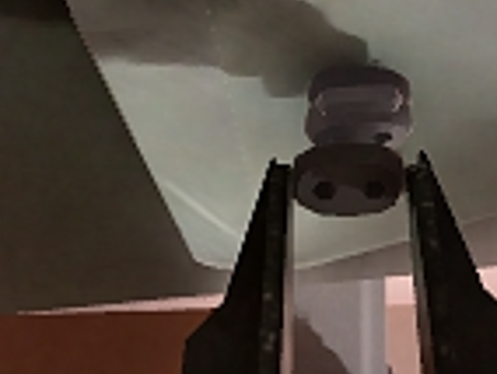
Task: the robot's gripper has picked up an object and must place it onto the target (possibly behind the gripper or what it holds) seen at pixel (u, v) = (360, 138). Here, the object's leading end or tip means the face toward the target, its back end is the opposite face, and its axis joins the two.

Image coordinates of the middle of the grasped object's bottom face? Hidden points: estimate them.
(347, 167)
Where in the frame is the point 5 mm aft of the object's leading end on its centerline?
(348, 183)
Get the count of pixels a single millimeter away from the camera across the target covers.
2.5
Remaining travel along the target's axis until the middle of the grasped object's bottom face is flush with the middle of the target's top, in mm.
6.3 mm
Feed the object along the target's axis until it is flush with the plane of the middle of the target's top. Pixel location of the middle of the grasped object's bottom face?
(345, 138)
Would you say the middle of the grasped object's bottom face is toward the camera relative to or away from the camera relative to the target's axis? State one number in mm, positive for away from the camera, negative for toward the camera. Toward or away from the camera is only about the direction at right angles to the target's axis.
-0.4
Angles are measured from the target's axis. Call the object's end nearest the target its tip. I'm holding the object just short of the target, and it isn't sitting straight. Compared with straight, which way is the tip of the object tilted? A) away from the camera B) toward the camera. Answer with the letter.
A
